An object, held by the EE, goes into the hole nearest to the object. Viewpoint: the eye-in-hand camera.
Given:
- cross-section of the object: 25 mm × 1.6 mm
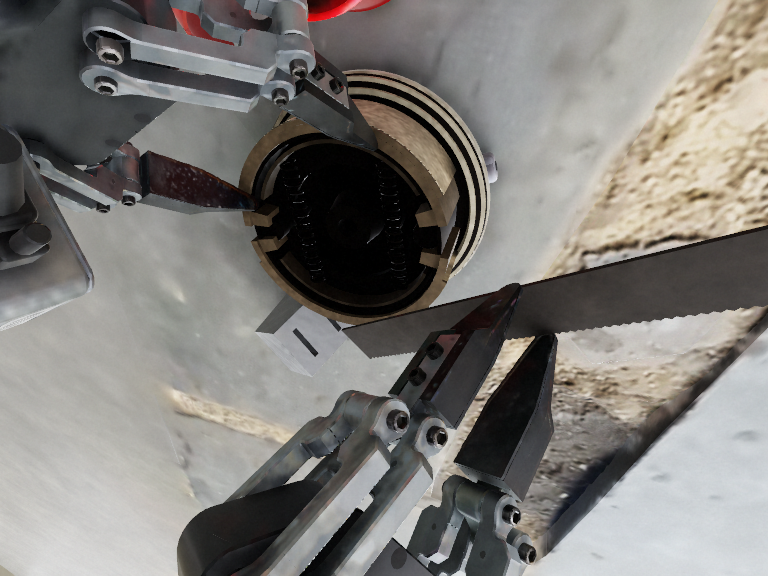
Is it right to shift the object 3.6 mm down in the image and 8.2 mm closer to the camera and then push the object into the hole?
Not yet. That move goes the wrong way. Swing the object's back end 10 degrees down in the image and 4 degrees closer to the camera, pivoting on its leading end. Roll it 4 degrees clockwise, as seen from its back end. Shift the object 3.6 mm down in the image and 8.2 mm farther from the camera. Then guide it straight in.
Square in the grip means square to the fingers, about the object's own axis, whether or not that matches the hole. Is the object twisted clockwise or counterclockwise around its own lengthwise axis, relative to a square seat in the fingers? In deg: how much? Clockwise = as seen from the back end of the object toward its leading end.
Counterclockwise, 3 degrees
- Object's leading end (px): [356, 343]
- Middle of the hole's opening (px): [305, 342]
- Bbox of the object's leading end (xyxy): [341, 328, 371, 358]
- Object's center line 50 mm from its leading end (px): [416, 332]
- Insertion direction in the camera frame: [-0.57, 0.05, 0.82]
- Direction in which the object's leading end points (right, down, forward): [-0.63, 0.21, 0.75]
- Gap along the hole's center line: 87.3 mm
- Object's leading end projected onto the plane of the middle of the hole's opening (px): [296, 336]
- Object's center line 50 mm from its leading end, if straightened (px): [410, 350]
